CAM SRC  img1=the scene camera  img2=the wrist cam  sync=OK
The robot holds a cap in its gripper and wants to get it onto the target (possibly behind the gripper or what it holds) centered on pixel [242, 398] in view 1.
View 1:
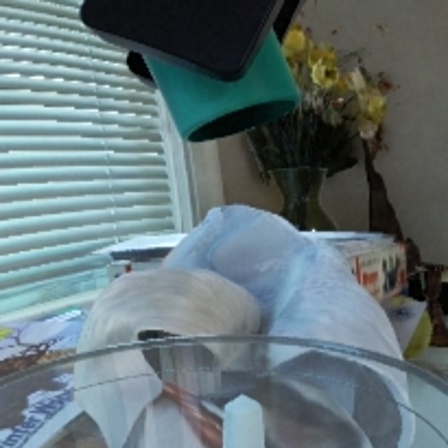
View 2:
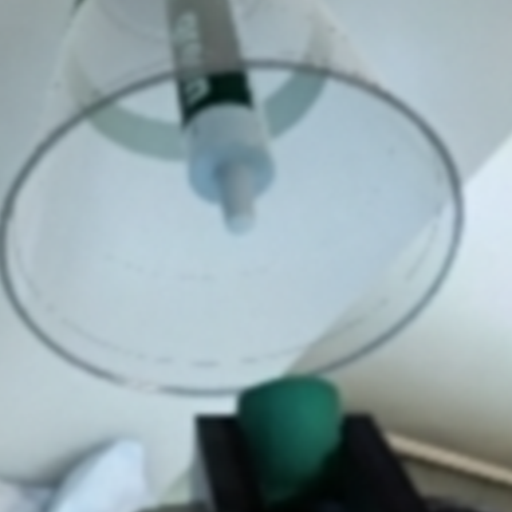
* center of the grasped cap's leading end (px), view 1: (242, 123)
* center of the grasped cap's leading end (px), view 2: (286, 395)
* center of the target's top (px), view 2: (241, 229)
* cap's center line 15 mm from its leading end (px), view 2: (289, 482)
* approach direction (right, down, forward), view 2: [-0.01, -0.81, 0.59]
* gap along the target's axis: 41.9 mm
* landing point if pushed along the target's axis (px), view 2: (253, 216)
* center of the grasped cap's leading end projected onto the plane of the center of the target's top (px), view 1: (264, 402)
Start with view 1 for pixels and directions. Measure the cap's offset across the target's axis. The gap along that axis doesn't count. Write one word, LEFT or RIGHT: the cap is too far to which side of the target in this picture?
RIGHT
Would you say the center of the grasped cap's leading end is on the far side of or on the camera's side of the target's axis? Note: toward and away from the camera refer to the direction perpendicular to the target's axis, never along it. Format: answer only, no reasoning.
camera's side
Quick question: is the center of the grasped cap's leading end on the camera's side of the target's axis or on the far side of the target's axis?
camera's side
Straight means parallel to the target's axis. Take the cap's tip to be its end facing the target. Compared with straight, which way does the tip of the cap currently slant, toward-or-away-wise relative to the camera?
Toward the camera
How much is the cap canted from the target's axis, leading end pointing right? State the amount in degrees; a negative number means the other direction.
12.8
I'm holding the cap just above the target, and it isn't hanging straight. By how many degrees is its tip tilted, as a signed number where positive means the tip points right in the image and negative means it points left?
12.8°
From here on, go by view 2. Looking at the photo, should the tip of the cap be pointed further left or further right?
It should be pointed further left.
